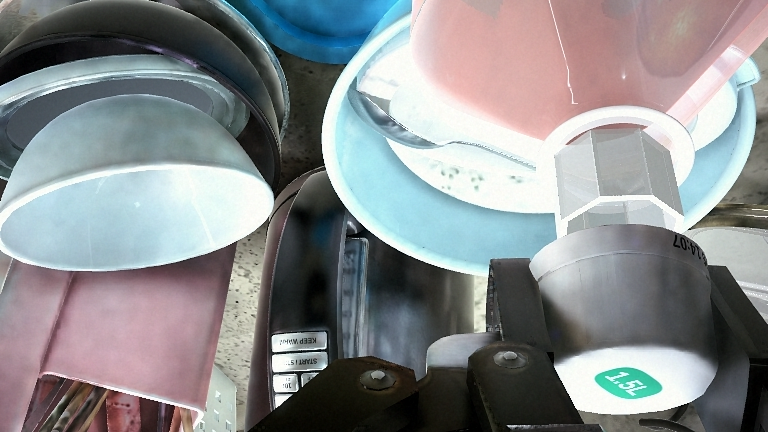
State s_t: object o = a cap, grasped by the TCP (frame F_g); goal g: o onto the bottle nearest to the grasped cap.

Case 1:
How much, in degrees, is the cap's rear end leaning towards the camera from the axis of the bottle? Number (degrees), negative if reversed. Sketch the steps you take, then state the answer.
If it were straight, the cap would be seen about 55° from end-on
It's seen about 60° from end-on
Its rear end leans 60 - 55 = 5° away from the camera, so its leading end points towards the camera
=> -5

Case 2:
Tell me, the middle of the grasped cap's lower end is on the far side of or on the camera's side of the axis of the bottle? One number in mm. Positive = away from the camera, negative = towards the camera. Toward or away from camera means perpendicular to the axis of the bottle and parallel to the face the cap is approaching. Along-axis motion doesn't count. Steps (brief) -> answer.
Leading end at x=615, y=269, bottle at x=619, y=234
Gap along the axis ≈ 16.8 mm
Pushed straight on, it lands at x=604, y=199
Its miss has a component of 36.4 px towards the camera
Scale that way ≈ 3.17 px/mm
Offset = 36.4 / 3.17 = 11.5 mm
=> -11.5

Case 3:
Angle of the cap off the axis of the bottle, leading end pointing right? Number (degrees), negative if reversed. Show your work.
Leading end at x=615, y=269
20 mm back along its center line: x=627, y=372
If it were straight, that would be at x=629, y=367
The difference has a component of 3.8 px left
At about 6.16 px/mm, that's 3.8 / 6.16 = 0.6 mm
Its rear end leans asin(0.6 / 20) = 2° that way, so its leading end points right
=> +2

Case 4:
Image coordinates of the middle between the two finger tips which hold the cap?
x=601, y=310

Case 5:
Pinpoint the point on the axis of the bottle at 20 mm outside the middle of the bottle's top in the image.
x=632, y=317

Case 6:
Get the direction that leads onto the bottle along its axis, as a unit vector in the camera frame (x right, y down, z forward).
[0.05, -0.77, 0.64]
